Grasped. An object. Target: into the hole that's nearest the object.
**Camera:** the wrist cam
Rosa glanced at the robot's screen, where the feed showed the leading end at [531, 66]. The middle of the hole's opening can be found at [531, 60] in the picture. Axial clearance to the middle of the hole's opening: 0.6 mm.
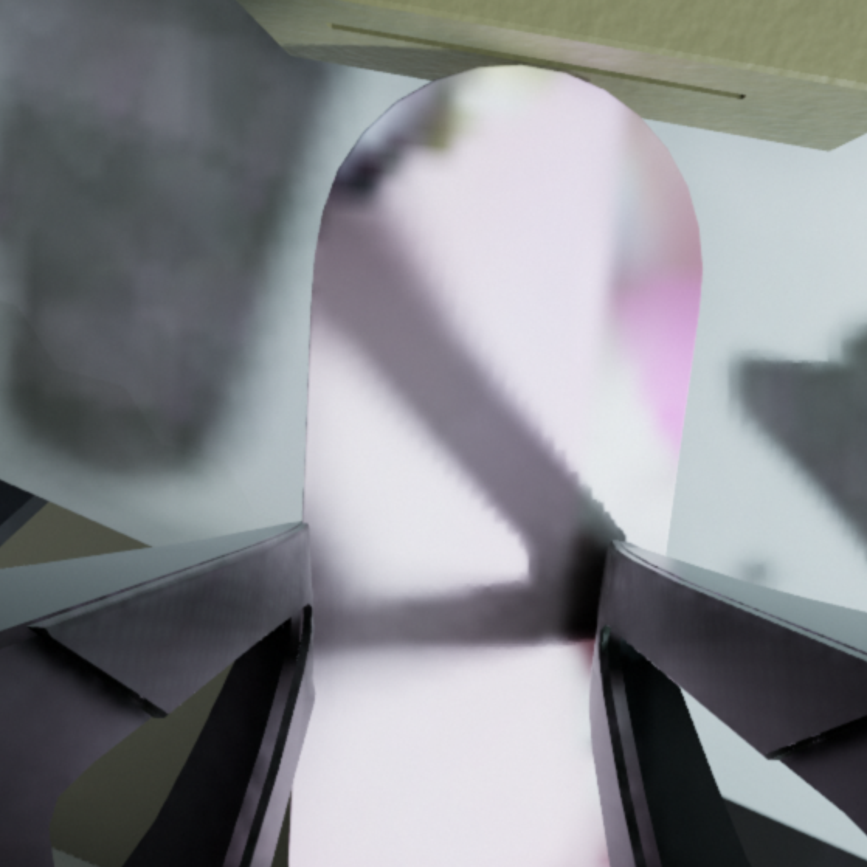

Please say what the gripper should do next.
Tilt the object's back end 6.9° left, pivoting on its leading end. Twist it 12.4° counterclockwise, as seen from its back end. Then push it straight in.
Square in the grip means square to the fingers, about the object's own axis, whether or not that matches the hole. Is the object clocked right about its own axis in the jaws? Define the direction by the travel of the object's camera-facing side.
Yes
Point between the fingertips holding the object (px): [452, 579]
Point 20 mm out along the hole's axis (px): [496, 235]
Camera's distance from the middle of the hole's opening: 9.3 cm
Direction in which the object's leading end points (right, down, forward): [0.07, -0.98, -0.18]
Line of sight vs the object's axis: 73.5°
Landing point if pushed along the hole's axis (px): [532, 60]
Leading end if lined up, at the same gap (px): [530, 66]
